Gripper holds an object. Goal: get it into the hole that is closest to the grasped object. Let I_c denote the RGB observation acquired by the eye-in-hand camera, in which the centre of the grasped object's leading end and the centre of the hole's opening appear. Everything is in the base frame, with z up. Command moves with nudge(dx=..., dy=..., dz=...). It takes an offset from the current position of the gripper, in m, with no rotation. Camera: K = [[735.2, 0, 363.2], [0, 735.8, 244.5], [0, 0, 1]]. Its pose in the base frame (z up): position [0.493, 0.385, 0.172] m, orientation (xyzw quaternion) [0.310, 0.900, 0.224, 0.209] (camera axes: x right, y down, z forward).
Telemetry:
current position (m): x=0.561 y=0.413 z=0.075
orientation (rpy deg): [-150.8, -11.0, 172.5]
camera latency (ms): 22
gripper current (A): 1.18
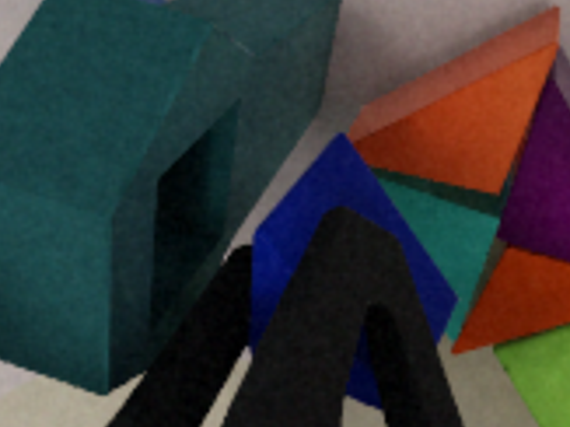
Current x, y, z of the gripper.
x=0.561 y=0.413 z=0.075

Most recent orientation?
[-150.8, -11.0, 172.5]
